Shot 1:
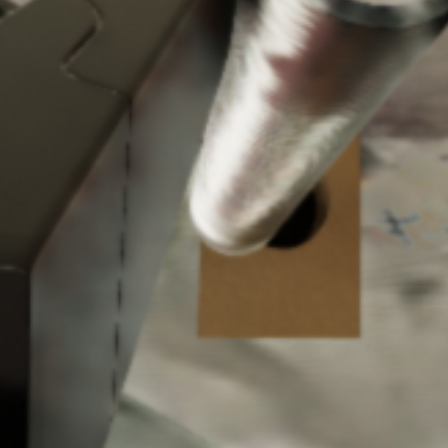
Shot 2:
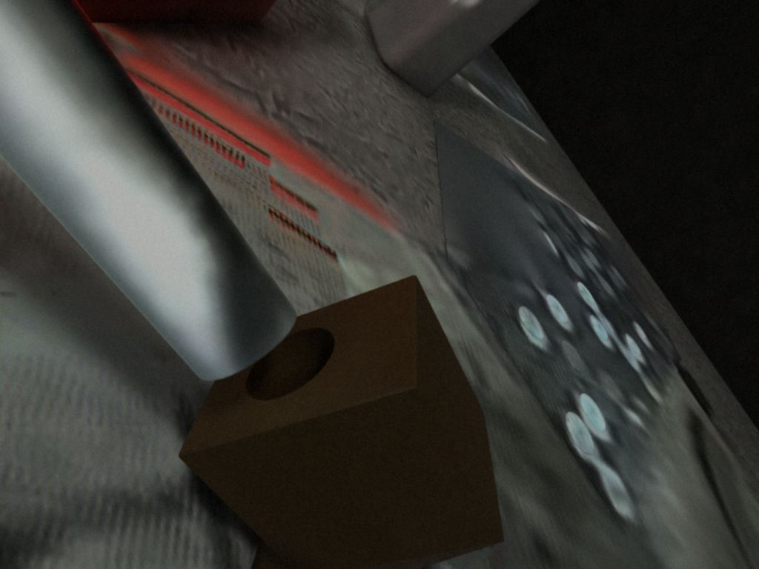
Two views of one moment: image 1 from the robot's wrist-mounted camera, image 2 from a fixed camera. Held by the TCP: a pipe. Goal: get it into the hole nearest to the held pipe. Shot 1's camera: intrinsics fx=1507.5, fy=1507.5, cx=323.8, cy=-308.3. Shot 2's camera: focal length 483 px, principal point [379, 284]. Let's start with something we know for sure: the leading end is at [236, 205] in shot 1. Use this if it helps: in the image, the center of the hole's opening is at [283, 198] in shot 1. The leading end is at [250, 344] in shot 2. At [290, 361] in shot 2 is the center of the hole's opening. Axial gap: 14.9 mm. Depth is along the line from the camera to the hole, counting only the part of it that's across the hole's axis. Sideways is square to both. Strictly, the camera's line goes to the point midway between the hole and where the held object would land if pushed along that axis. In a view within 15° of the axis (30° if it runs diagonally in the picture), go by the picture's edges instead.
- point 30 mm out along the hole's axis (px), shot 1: [290, 188]
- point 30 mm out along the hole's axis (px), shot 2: [214, 257]
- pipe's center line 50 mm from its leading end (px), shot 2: [59, 104]
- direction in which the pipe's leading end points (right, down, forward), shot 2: [0.45, 0.77, 0.44]
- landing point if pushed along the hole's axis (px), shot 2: [289, 395]
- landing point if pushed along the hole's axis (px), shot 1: [234, 209]
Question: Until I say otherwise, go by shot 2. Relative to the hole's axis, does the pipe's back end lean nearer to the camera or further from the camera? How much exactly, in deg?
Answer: further, 2 deg
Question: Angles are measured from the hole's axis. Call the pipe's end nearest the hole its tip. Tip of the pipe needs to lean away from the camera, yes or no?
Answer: Yes
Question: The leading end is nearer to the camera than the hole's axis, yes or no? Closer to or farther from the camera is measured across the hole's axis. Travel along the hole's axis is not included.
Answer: yes
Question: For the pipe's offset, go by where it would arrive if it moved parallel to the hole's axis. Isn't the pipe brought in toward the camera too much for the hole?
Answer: Yes
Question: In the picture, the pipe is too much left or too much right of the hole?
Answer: Too much left
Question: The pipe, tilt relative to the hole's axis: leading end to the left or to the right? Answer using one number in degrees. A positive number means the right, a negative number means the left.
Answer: 1
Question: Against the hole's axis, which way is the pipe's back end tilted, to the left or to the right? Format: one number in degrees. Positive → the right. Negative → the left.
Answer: -1
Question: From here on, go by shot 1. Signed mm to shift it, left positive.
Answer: -12 mm
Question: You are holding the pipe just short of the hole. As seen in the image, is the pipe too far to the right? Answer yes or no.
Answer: No
